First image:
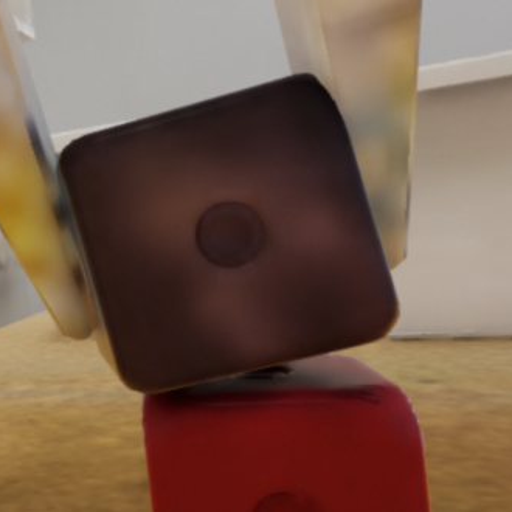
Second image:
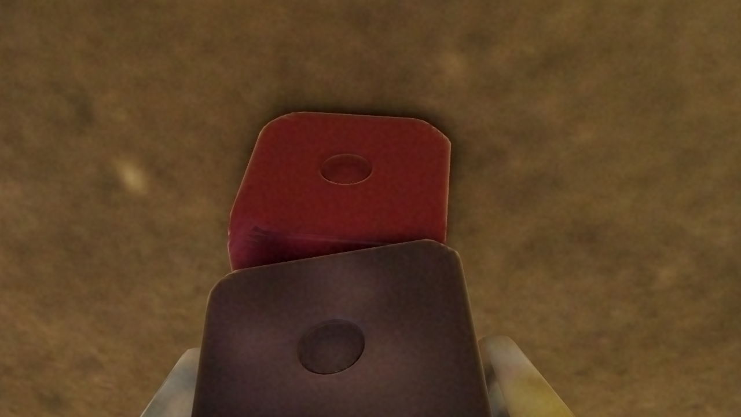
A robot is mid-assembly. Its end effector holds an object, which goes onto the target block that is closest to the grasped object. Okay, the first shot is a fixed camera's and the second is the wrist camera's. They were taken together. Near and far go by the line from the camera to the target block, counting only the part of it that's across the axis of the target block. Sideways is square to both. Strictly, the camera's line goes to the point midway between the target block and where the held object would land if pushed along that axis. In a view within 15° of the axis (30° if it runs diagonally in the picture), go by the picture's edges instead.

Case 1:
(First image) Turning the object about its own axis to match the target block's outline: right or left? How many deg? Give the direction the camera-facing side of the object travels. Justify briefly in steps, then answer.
Across its leading end, its midline runs from (116, 380) to (352, 324)
Matched to the target block, that would run from (115, 377) to (359, 327)
So it's rolled about 10° right
Final answer: Left, 10°
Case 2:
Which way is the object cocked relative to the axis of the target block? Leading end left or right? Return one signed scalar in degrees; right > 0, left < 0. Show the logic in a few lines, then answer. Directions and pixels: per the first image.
Leading end at (231, 353)
30 mm back along its center line: (176, 160)
If it were straight, that would be at (210, 153)
The difference has a component of 34.2 px left
At about 7.15 px/mm, that's 34.2 / 7.15 = 4.8 mm
Its rear end leans asin(4.8 / 30) = 9° that way, so its leading end points right
Final answer: +9
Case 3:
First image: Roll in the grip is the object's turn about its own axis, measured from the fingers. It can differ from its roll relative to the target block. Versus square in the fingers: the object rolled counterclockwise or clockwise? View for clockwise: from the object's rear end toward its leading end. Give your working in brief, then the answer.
Across its leading end, its midline runs from (116, 380) to (352, 324)
Square in the fingers, that would run from (115, 377) to (359, 327)
So it's rolled about 10° counterclockwise
Final answer: Counterclockwise
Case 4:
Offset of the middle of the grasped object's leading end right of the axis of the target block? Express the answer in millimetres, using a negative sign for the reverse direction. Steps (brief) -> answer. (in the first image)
Leading end at (231, 353), target block at (256, 371)
Gap along the axis ≈ 3.0 mm
Pushed straight on, it lands at (233, 373)
Its miss has a component of 23.1 px left
Scale that way ≈ 7.35 px/mm
Offset = 23.1 / 7.35 = 3.1 mm
Final answer: -3.1
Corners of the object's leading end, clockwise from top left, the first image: (104, 364), (308, 315), (413, 337), (132, 403)
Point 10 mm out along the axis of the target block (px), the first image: (249, 304)
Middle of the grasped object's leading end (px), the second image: (352, 327)
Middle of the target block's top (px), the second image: (334, 313)
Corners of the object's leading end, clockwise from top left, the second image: (209, 267), (451, 227), (473, 379), (270, 409)
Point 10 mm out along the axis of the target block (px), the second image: (324, 363)
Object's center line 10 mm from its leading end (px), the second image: (354, 380)
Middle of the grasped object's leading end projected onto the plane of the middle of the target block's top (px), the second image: (354, 313)
